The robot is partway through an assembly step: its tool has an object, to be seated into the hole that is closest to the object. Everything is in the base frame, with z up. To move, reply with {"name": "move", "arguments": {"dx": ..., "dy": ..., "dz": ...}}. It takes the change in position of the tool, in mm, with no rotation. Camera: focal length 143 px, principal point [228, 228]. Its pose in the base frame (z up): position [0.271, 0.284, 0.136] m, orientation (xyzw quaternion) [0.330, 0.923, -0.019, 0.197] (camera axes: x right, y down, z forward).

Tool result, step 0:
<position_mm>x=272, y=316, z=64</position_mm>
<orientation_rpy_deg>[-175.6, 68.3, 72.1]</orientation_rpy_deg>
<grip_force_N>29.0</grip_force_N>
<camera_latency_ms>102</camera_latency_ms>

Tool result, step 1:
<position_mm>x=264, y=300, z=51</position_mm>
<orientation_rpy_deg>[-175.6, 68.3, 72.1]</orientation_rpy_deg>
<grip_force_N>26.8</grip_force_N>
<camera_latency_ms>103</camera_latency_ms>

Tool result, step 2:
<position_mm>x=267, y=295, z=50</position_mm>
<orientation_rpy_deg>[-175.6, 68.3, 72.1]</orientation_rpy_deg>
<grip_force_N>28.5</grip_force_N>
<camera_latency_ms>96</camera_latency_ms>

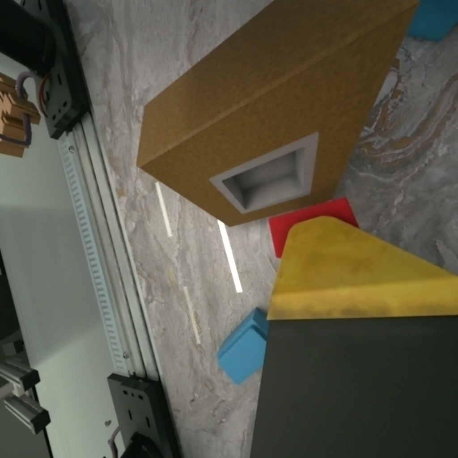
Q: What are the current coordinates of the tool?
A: x=267, y=295, z=50
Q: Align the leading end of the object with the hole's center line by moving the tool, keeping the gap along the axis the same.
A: {"name": "move", "arguments": {"dx": 10, "dy": -11, "dz": 14}}
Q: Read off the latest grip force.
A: 28.5 N
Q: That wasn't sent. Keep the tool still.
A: {"name": "move", "arguments": {"dx": 0, "dy": 0, "dz": 0}}
